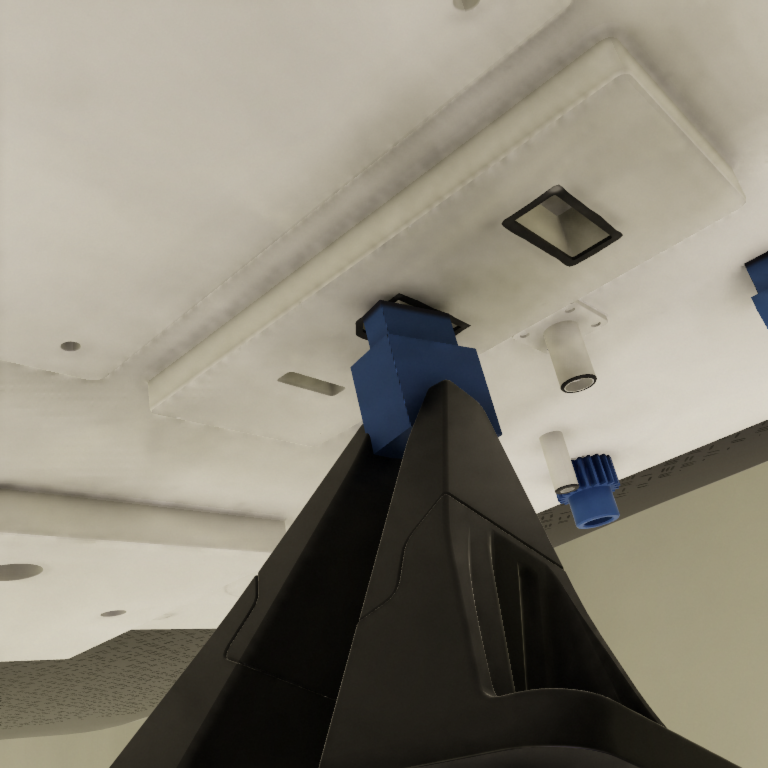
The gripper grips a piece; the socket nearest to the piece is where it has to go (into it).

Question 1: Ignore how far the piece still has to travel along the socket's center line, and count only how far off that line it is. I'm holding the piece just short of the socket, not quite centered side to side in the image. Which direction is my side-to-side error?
Leftward.
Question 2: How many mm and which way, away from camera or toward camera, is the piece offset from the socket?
7.9 mm toward the camera.
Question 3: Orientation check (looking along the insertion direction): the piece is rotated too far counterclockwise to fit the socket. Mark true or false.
True
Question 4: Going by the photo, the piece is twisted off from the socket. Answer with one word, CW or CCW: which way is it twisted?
CCW
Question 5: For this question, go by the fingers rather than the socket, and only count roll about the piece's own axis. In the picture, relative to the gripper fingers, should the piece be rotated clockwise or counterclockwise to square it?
It should be rotated clockwise.
